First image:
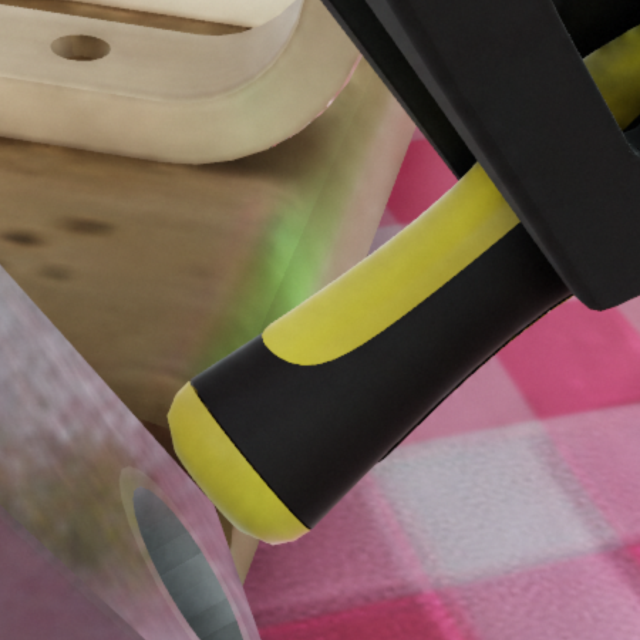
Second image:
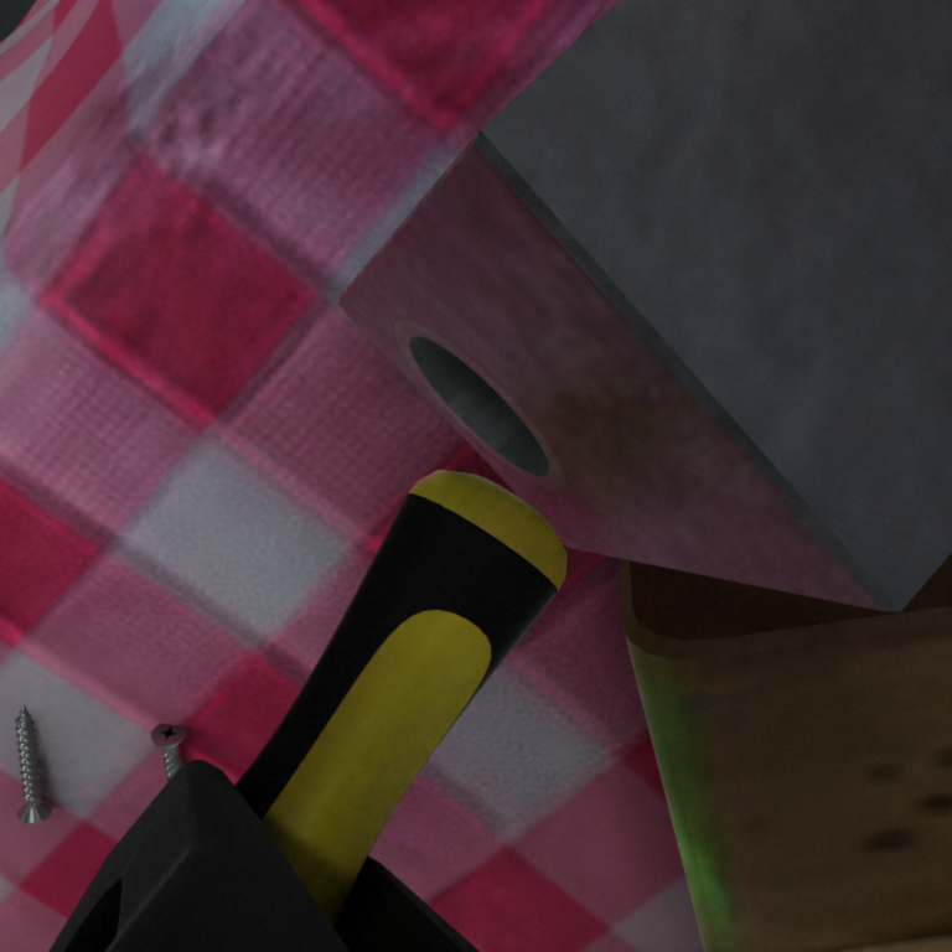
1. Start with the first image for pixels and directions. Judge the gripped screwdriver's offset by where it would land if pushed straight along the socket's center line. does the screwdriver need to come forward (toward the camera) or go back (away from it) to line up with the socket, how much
forward, 7 mm
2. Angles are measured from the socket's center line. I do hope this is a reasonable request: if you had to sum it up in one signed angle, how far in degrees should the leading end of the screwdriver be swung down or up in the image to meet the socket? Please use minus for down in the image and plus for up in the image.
+9.3°
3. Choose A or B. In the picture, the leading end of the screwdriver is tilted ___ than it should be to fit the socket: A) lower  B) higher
A
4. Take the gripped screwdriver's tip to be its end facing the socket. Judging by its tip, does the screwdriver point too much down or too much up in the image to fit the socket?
down
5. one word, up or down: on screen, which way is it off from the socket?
up
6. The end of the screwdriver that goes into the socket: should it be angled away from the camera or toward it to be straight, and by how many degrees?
Away from the camera, 5.6°
